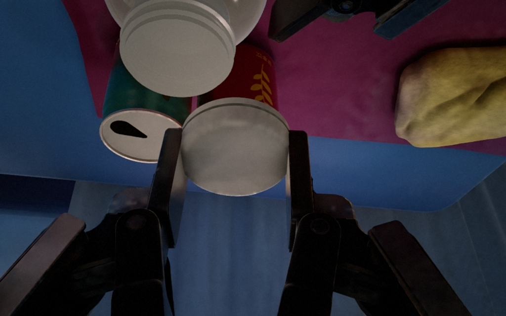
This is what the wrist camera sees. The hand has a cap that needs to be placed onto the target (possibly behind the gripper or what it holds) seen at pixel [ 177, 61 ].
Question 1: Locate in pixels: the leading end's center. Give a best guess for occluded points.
(236, 139)
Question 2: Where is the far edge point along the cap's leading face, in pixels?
(231, 173)
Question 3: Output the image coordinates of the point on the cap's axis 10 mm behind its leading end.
(235, 159)
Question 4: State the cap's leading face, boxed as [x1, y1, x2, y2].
[181, 97, 290, 174]
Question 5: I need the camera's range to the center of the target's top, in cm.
15.7 cm
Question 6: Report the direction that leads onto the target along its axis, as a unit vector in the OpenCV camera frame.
[-0.03, -0.82, 0.57]
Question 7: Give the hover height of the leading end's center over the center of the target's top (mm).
16.2
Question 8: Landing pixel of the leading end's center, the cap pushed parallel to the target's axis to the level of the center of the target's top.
(235, 105)
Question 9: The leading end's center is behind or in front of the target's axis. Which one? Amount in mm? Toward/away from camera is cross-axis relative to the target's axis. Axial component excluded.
20.2 mm behind
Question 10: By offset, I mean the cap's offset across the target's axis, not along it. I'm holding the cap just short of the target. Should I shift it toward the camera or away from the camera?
I should shift it toward the camera.
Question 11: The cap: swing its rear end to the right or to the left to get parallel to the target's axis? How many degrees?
1° right
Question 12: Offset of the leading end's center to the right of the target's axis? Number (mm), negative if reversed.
21.6
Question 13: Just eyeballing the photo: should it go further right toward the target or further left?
It should go further left.
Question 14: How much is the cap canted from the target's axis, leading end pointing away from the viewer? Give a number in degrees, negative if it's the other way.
7
